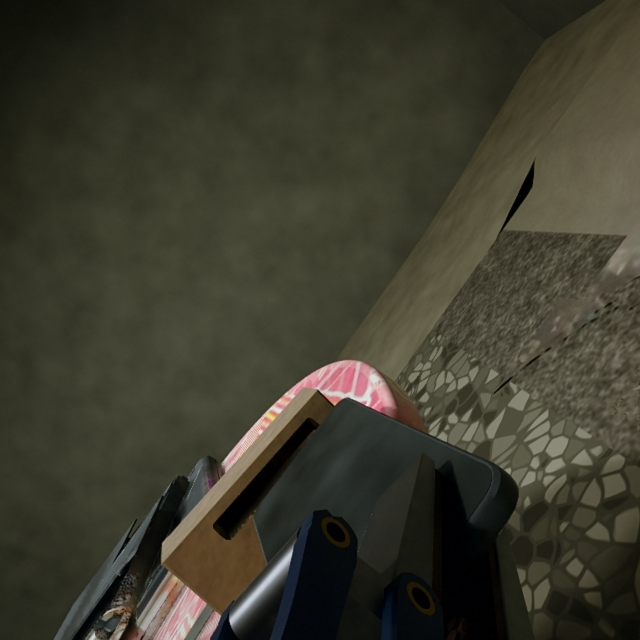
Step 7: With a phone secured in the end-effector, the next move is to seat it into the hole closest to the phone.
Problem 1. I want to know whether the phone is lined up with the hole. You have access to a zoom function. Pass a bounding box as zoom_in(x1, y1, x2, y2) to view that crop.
zoom_in(210, 340, 510, 640)
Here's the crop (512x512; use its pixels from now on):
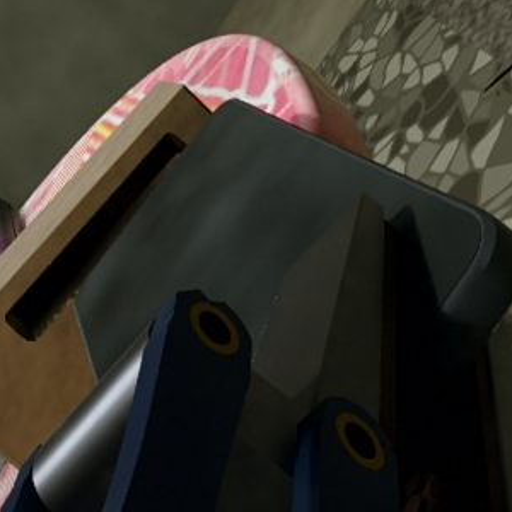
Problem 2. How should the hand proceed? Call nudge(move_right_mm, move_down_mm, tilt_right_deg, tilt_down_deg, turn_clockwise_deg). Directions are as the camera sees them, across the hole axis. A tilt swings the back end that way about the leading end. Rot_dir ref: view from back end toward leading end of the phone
nudge(-11.2, 15.3, 2, -4, 5)
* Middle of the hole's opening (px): [102, 234]
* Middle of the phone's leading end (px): [159, 201]
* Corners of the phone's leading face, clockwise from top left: [218, 103], [239, 119], [99, 303], [77, 287]
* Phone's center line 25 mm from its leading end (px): [176, 221]
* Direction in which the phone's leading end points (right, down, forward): [-0.21, 0.02, 0.98]
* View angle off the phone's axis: 16.1°
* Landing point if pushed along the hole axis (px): [136, 185]
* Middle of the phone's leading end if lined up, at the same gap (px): [122, 256]
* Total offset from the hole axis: 18.9 mm
